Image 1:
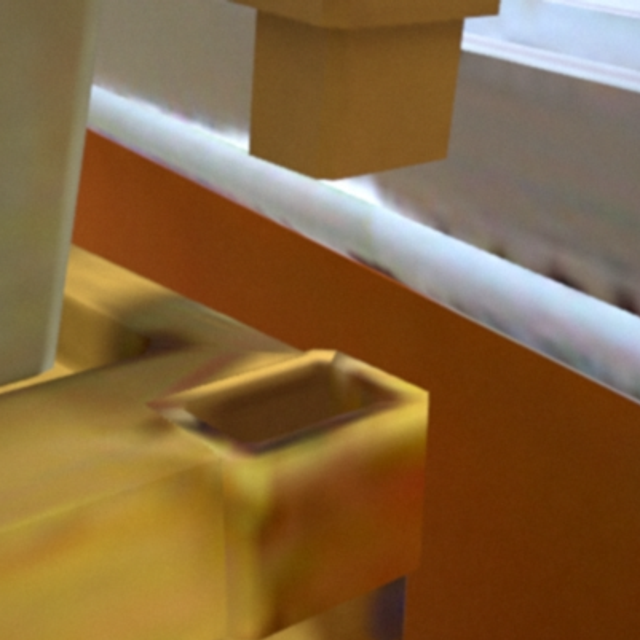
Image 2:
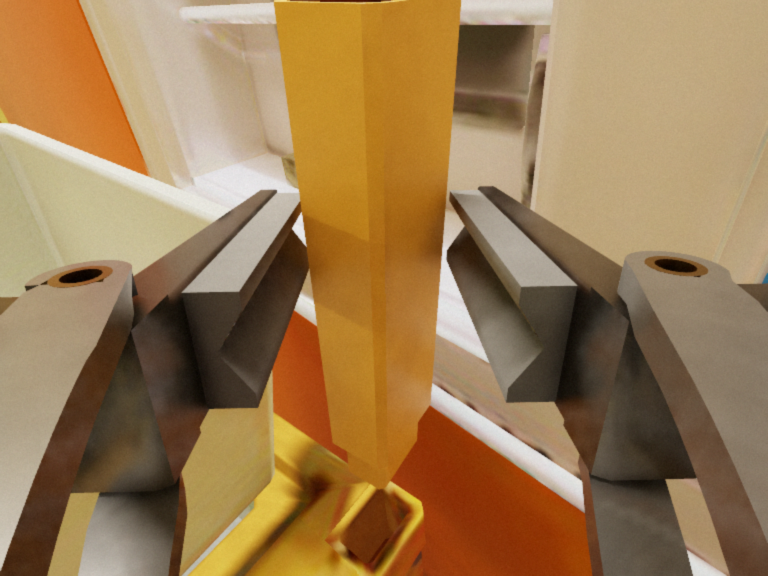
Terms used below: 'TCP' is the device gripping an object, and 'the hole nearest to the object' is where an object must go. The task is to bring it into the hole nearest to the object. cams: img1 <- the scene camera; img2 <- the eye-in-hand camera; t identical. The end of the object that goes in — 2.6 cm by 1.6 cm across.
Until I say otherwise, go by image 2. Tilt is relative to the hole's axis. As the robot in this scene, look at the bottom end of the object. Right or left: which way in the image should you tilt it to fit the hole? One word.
right
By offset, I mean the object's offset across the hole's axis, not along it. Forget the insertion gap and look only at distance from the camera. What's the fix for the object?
Move it toward the camera.
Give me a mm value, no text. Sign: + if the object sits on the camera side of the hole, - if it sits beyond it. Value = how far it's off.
-7
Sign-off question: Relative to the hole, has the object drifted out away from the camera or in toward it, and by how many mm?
Out away from the camera, 7 mm
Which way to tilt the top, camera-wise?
Away from the camera.
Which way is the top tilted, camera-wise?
Toward the camera.
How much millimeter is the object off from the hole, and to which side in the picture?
8 mm to the right
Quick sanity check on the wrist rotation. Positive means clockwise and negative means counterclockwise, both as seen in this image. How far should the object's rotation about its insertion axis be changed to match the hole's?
6°
